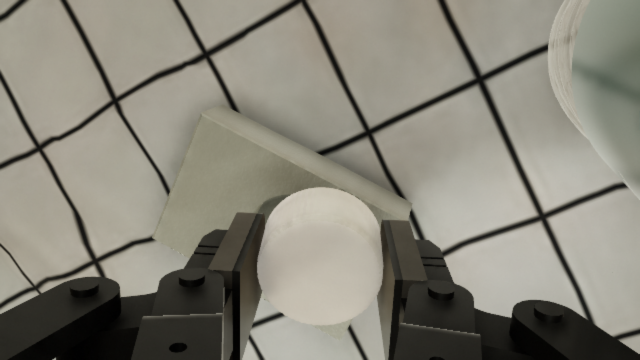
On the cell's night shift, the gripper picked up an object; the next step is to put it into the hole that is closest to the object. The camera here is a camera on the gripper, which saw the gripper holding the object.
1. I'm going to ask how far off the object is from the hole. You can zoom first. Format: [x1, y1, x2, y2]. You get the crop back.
[170, 30, 500, 360]
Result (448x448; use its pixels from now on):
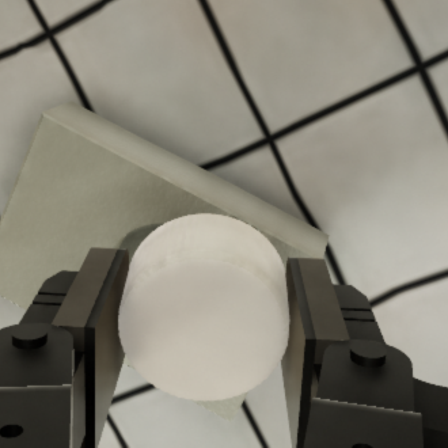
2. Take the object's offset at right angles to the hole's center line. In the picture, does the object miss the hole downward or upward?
It misses upward in the picture.
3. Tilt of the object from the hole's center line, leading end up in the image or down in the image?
up
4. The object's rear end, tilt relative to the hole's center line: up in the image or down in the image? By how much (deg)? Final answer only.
down, 6 degrees
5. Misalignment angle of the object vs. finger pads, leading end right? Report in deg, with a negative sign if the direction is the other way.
0
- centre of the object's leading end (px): (206, 287)
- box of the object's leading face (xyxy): [127, 213, 286, 355]
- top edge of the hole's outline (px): (166, 223)
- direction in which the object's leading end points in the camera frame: [0.04, -0.37, 0.93]
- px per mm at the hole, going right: 4.1
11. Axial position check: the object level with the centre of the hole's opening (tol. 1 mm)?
no
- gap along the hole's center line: 28 mm
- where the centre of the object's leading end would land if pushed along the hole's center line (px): (233, 243)
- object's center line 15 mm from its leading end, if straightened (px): (188, 317)
